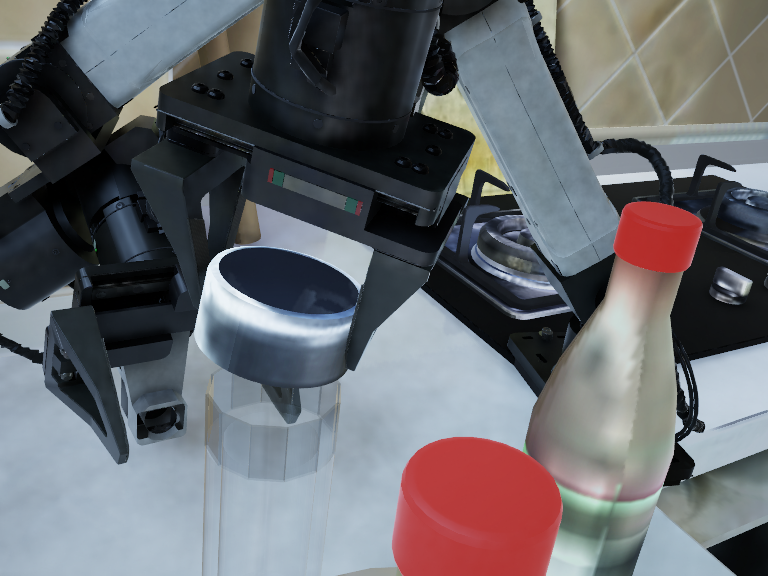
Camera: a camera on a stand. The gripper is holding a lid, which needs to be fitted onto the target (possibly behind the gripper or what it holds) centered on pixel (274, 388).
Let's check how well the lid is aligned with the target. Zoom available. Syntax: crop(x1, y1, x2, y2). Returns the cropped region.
crop(130, 230, 430, 530)
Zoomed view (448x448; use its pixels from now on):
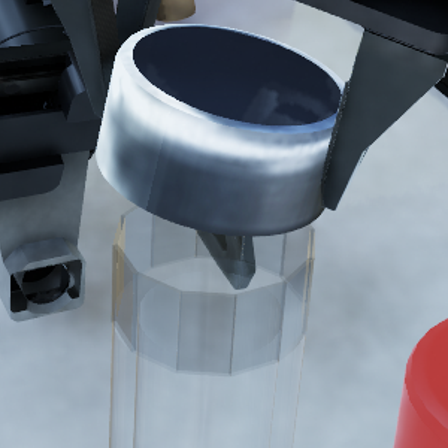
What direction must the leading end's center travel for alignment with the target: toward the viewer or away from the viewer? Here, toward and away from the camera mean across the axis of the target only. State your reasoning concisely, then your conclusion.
Leading end at [214, 170], target at [216, 236]
Gap along the axis ≈ 24.9 mm
Pushed straight on, it lands at [209, 243]
Its miss has a component of 7.6 px toward the viewer
Scale that way ≈ 1.91 px/mm
Offset = 7.6 / 1.91 = 4.0 mm
Answer: Away
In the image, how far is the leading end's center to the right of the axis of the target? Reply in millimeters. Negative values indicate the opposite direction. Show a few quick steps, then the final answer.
Leading end at [214, 170], target at [216, 236]
Gap along the axis ≈ 24.9 mm
Pushed straight on, it lands at [209, 243]
Its miss has a component of 5.7 px to the left
Scale that way ≈ 3.43 px/mm
Offset = 5.7 / 3.43 = 1.7 mm
Answer: -1.7
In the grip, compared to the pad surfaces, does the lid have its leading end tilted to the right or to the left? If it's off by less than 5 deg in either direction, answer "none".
none
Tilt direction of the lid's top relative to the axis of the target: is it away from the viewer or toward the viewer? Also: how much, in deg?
Away, 1 deg
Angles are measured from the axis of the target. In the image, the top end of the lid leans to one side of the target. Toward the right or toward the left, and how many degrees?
Toward the right, 9°
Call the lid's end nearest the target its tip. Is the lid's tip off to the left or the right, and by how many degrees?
The left, 9°
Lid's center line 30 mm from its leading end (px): [238, 76]
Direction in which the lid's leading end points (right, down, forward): [-0.27, 0.88, 0.38]
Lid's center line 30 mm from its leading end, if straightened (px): [220, 75]
